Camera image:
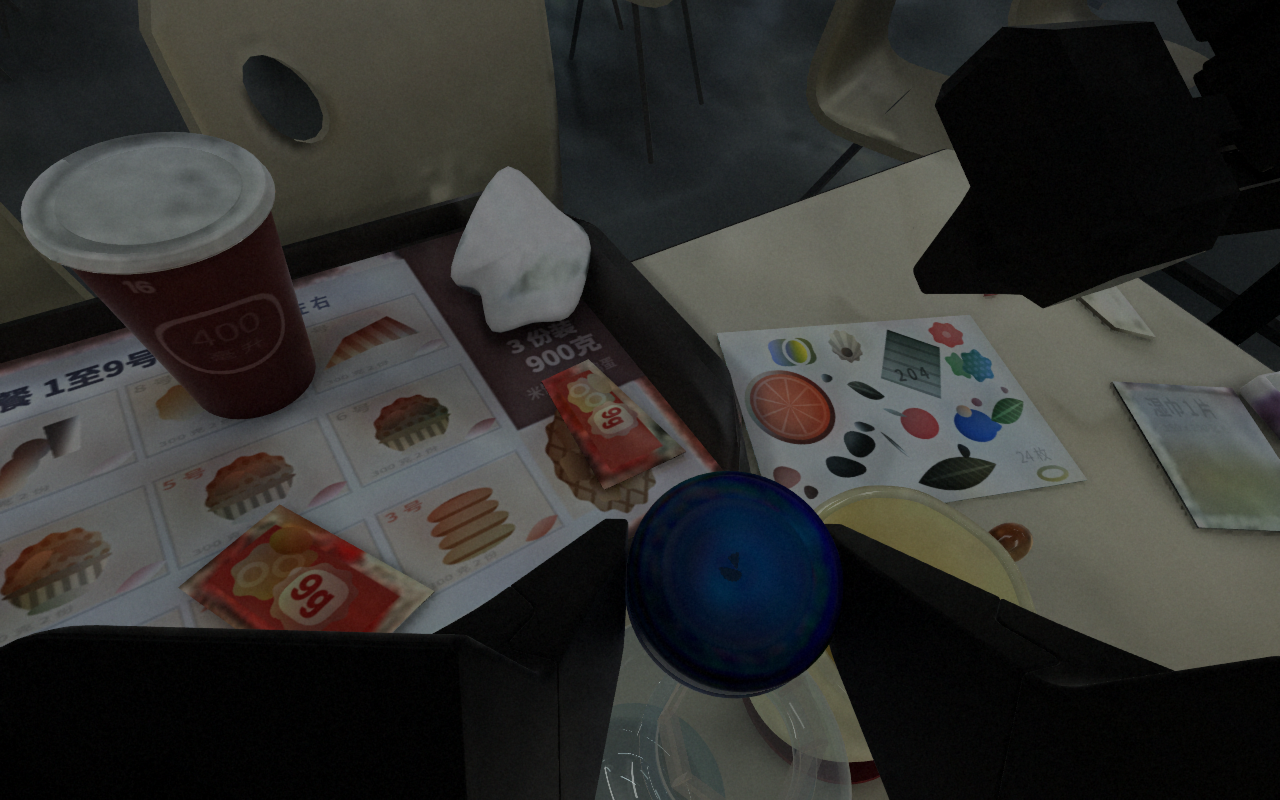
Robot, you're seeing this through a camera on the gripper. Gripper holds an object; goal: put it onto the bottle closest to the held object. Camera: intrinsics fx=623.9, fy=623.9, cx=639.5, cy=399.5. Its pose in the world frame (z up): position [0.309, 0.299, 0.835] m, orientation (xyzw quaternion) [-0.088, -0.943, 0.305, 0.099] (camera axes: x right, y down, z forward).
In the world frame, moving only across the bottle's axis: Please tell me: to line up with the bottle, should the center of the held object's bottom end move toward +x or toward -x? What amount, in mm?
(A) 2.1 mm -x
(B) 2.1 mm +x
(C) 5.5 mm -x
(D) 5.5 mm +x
A

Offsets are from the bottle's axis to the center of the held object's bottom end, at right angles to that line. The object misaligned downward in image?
No

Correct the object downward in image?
Yes

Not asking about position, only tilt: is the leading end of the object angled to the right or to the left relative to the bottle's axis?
right

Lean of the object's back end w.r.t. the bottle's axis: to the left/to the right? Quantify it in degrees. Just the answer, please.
left, 7.2 degrees

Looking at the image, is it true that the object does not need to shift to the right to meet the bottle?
No

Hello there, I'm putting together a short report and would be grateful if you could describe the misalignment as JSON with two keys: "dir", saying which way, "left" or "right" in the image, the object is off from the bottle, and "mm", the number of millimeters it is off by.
{"dir": "left", "mm": 6.3}

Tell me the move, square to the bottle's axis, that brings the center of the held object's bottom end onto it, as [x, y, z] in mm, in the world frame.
[-2.1, 18.6, 0.0]

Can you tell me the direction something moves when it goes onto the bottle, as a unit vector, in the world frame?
[0.00, 0.00, -1.00]

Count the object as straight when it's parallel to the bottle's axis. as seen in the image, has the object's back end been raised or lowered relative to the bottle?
it's been lowered.

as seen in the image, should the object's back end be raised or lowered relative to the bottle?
it should be raised.

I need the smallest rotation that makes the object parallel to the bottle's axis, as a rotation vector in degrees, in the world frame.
[8, -9, 0]

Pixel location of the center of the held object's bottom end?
[723, 590]

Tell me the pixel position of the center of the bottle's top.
[748, 724]

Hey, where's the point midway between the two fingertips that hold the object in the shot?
[708, 551]

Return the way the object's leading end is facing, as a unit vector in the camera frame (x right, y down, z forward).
[-0.01, 0.46, 0.89]

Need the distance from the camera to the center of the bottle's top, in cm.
12.0 cm

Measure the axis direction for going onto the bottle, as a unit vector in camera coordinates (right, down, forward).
[-0.13, 0.59, 0.79]

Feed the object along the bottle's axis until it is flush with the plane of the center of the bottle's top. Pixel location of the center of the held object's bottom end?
[704, 617]

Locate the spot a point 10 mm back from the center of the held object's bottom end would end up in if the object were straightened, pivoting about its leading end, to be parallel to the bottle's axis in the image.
[739, 567]

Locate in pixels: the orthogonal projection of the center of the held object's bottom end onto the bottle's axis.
[773, 707]
